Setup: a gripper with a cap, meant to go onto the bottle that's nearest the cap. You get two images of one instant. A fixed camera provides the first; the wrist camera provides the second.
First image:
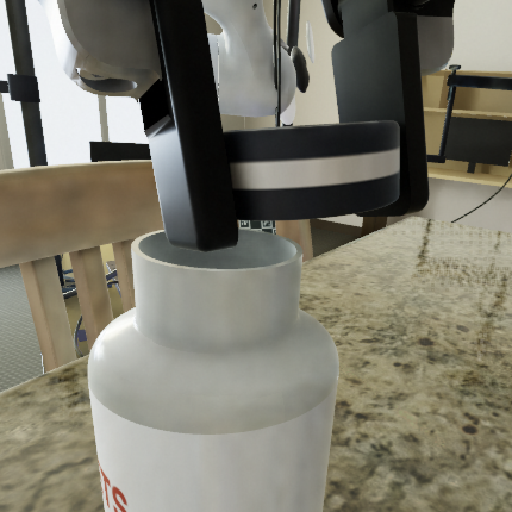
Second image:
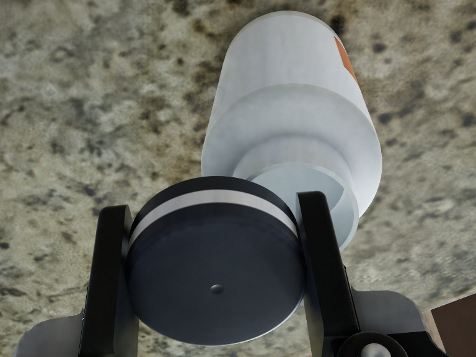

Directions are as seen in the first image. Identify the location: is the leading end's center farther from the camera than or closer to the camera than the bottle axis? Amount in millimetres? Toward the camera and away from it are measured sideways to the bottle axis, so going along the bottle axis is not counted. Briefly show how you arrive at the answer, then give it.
The first image: leading end at (301, 201), bottle at (220, 245)
The second image: leading end at (214, 244), bottle at (292, 218)
Let g be the gap along the axis, d the offset away from the first image's camera, and s the offset to the right in the first image
s ≈ 15.7 mm
In the first image it looks 9.4 mm out along the axis: 0.97 g + 0.26 d - 0.02 s = 9.4
In the second image it looks 5.1 mm out along the axis: 0.58 g + 0.71 d - 0.4 s = 5.1
Solving: g = 7.3 mm, d = 10.0 mm
Answer: 10.0 mm farther
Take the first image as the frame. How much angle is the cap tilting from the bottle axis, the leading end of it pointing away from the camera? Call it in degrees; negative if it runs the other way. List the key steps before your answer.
If it were straight, the cap would be seen about 81° from end-on
It's seen about 81° from end-on
Its back end leans 81 - 81 = 0°
Answer: 0
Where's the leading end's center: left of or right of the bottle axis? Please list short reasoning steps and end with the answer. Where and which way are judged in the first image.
Leading end at (301, 201), bottle at (220, 245)
Gap along the axis ≈ 7.5 mm
Pushed straight on, it lands at (299, 237)
Its miss has a component of 78.5 px right
Scale that way ≈ 4.99 px/mm
Offset = 78.5 / 4.99 = 15.7 mm
Answer: Right
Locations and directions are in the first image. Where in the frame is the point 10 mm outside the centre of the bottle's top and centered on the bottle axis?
(220, 191)
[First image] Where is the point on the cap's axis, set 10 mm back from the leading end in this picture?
(298, 150)
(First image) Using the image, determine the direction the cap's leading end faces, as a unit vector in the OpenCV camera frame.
[0.06, 0.92, 0.39]
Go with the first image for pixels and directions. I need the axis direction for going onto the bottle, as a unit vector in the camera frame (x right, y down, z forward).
[-0.08, 0.91, 0.40]
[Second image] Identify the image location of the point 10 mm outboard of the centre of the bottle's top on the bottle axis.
(294, 244)
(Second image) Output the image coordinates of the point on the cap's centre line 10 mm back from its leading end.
(216, 274)
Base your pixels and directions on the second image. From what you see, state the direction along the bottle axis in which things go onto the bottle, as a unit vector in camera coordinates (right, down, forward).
[0.06, -0.51, 0.86]
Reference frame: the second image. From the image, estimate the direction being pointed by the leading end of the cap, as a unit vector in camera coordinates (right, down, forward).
[-0.06, -0.58, 0.82]
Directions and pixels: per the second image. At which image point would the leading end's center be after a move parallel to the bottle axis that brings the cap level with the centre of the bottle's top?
(217, 225)
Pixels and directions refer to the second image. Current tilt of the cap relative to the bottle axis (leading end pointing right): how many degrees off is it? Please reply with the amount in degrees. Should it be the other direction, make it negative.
-7
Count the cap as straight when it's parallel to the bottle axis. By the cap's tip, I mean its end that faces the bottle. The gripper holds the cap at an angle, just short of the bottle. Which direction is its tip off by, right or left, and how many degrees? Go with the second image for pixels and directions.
Left, 7 degrees
